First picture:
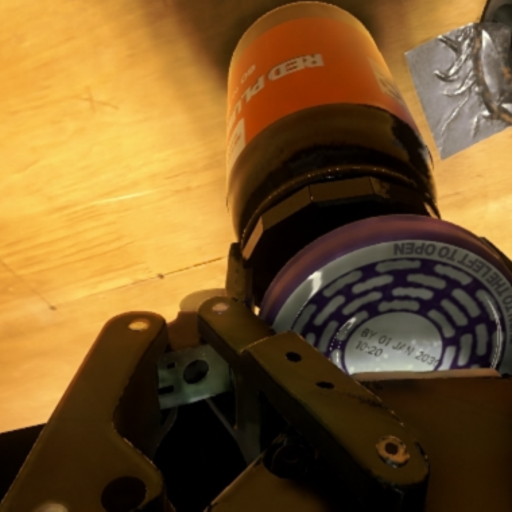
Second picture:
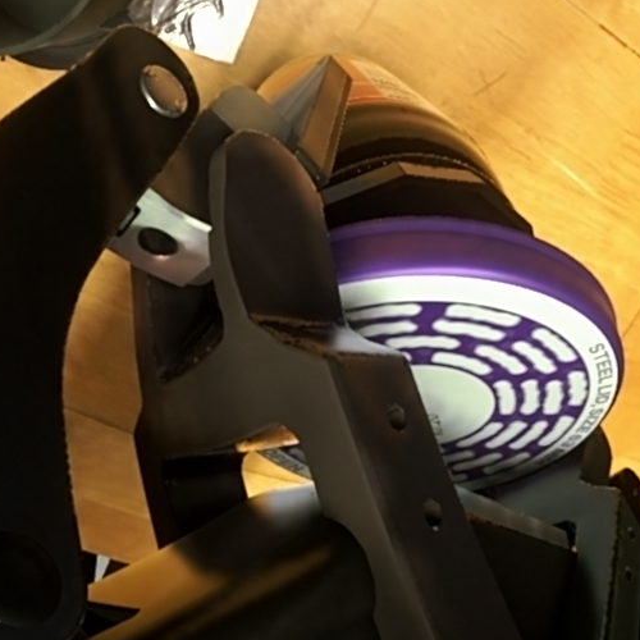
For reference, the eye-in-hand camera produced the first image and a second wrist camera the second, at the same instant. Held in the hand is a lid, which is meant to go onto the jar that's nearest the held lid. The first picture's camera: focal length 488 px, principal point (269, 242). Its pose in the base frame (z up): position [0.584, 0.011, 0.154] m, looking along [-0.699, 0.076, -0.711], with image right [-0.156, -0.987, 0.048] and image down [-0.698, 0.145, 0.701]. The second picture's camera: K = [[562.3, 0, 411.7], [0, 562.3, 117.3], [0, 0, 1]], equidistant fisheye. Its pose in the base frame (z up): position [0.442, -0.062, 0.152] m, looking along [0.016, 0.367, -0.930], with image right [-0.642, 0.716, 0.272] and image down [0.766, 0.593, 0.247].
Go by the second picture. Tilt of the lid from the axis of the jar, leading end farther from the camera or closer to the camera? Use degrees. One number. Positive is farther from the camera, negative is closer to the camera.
-7

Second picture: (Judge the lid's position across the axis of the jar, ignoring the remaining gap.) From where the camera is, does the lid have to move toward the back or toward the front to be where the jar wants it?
back

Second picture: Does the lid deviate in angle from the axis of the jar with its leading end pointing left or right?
right

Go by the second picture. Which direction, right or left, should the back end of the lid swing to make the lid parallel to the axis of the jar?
right
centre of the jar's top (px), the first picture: (346, 274)
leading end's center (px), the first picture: (385, 334)
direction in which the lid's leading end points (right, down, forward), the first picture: [-0.03, -0.43, 0.90]
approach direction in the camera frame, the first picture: [-0.05, -0.70, 0.71]
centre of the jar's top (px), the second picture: (410, 312)
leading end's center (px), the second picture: (416, 372)
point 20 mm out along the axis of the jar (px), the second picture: (441, 373)
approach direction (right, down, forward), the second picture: [-0.27, -0.25, 0.93]
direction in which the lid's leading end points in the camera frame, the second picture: [-0.02, -0.46, 0.89]
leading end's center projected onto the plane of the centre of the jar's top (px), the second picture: (385, 301)
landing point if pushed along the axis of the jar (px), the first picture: (368, 269)

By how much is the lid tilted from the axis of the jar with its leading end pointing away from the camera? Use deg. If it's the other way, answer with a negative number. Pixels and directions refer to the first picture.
19

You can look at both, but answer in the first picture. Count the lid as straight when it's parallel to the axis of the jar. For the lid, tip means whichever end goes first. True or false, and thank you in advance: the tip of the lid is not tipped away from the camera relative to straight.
False
